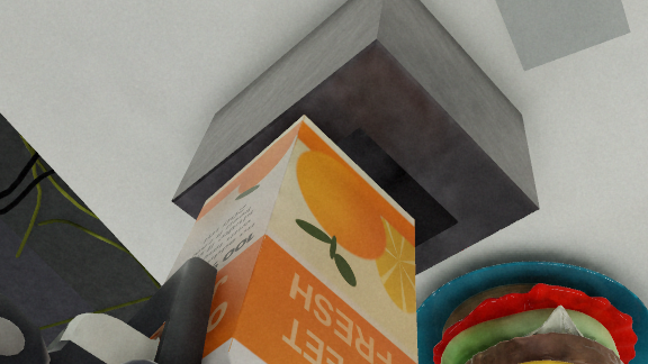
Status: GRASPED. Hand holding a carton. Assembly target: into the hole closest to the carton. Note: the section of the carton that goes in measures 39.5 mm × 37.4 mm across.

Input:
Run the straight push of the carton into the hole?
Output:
No. Swing the carton's tail end 8.3° away from the camera, pivoting on its leading end. Shift the carton 12.9 mm right and 10.3 mm away from the camera. Then slide it straight in.
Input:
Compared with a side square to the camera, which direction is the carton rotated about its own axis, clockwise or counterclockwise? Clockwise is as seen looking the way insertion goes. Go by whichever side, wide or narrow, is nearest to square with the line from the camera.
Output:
clockwise
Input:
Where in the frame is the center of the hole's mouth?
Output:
(358, 210)
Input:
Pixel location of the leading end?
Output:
(309, 210)
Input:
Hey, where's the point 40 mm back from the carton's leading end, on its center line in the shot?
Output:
(282, 320)
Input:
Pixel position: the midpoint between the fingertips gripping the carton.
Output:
(259, 359)
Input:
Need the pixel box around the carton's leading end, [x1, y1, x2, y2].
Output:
[204, 114, 415, 293]
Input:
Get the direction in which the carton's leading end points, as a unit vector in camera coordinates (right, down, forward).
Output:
[0.09, -0.48, 0.87]
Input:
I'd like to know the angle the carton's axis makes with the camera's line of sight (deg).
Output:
34.3°
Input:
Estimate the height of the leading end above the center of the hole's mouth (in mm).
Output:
14.9 mm
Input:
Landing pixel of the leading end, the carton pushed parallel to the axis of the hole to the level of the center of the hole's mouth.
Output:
(317, 174)
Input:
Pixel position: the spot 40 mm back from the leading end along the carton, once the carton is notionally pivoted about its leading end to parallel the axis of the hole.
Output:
(278, 339)
